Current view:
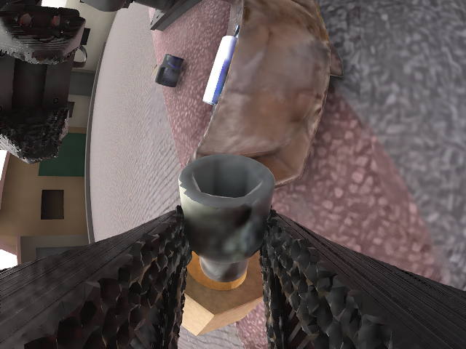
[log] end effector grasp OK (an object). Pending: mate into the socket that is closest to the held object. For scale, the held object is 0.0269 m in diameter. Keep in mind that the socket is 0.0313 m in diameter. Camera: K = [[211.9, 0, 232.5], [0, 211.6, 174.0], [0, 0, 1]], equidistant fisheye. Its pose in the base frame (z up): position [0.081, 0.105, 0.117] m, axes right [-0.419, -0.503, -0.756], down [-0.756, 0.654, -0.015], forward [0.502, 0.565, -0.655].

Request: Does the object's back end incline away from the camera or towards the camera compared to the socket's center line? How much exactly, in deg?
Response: Towards, 12°
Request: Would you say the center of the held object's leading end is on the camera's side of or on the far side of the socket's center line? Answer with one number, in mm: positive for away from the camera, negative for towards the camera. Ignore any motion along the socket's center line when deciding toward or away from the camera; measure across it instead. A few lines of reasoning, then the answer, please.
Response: Leading end at [224, 263], socket at [216, 262]
Gap along the axis ≈ 11.0 mm
Pushed straight in, it lands at [215, 277]
Its miss has a component of 13.5 px towards the camera
Scale that way ≈ 1.61 px/mm
Offset = 13.5 / 1.61 = 8.4 mm
Answer: -8.4
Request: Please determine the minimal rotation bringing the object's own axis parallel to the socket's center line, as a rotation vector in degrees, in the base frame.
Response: [18, 5, -6]
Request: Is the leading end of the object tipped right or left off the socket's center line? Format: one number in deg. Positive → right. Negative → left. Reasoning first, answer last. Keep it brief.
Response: Leading end at [224, 263]
30 mm back along its center line: [225, 209]
If it were straight, that would be at [255, 208]
The difference has a component of 25.5 px left
At about 3.11 px/mm, that's 25.5 / 3.11 = 8.2 mm
Its back end leans asin(8.2 / 30) = 16° that way, so its leading end points right
Answer: 16
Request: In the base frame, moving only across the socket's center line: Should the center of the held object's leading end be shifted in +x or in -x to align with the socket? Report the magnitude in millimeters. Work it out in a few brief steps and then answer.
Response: Move right ≈ -3.2 mm, along [-0.79, -0.22, -0.57]
Move away from the camera ≈ 8.4 mm, along [0.55, 0.15, -0.82]
x: -3.2 × -0.79 + 8.4 × 0.55 = 7.1 mm
Answer: +x, 7.1 mm
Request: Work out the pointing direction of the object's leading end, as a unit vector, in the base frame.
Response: [-0.35, 0.88, -0.33]
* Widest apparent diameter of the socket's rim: 67 px
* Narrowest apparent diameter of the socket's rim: 48 px
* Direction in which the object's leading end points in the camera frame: [-0.05, 0.85, 0.53]
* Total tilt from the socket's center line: 20°
